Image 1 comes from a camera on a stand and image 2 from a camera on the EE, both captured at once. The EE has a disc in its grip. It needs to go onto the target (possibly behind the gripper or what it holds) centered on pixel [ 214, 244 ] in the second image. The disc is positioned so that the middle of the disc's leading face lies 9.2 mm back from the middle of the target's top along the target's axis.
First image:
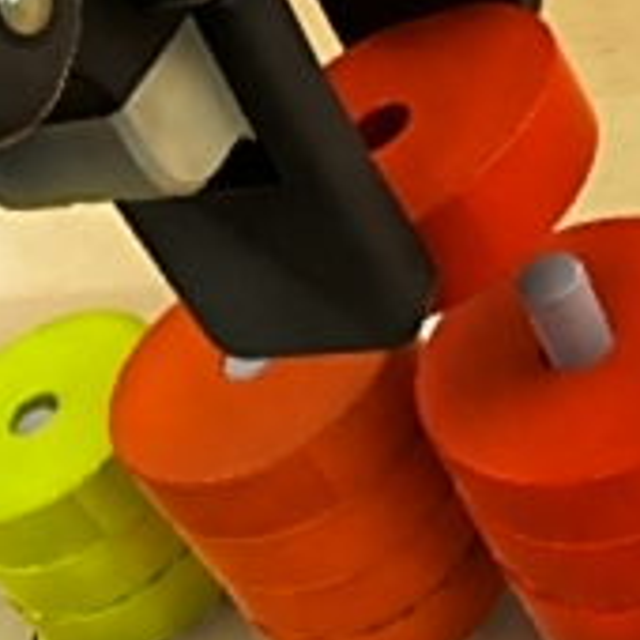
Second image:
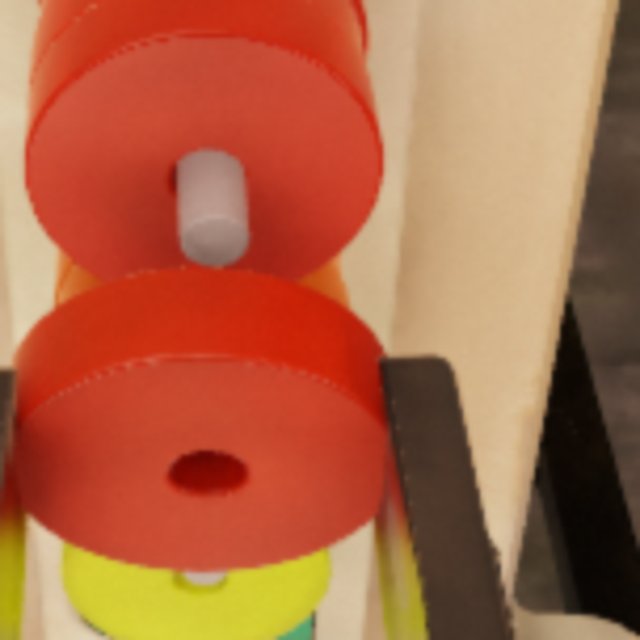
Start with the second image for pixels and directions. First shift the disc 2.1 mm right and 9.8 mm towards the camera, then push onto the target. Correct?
No. Tilt the disc's back end 7° towards the camera, pivoting on its leading end. Then make that move, and guide it straight on.
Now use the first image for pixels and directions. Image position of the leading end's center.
(428, 202)
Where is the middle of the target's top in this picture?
(546, 274)
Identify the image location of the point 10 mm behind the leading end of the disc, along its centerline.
(377, 125)
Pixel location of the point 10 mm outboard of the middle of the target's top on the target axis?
(512, 200)
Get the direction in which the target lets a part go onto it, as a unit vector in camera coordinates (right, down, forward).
[0.38, 0.70, 0.60]
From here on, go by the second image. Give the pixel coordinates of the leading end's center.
(199, 383)
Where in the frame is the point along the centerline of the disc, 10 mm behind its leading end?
(200, 472)
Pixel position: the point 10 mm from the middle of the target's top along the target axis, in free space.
(218, 318)
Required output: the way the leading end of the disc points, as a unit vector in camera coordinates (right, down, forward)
[0.04, -0.72, 0.70]
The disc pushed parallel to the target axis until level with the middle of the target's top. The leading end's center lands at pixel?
(196, 316)
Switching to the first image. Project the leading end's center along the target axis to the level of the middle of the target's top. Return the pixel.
(461, 267)
